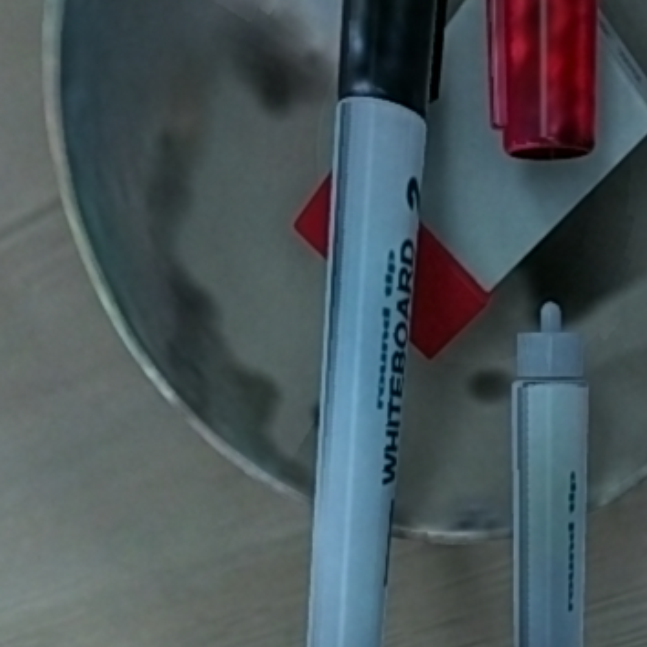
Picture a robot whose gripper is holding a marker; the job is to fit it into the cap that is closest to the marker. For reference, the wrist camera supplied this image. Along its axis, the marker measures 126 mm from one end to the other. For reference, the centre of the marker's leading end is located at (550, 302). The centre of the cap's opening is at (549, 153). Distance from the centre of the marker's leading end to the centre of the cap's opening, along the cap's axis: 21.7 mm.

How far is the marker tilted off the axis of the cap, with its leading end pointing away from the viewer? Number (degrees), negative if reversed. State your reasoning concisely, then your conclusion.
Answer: Leading end at (550, 302)
50 mm back along its center line: (548, 584)
If it were straight, that would be at (552, 577)
The difference has a component of 8.0 px toward the viewer
At about 1.76 px/mm, that's 8.0 / 1.76 = 4.5 mm
Its tail end leans asin(4.5 / 50) = 5° that way, so its leading end points away from the viewer
Answer: +5
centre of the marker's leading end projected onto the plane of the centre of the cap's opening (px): (549, 151)
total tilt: 5°
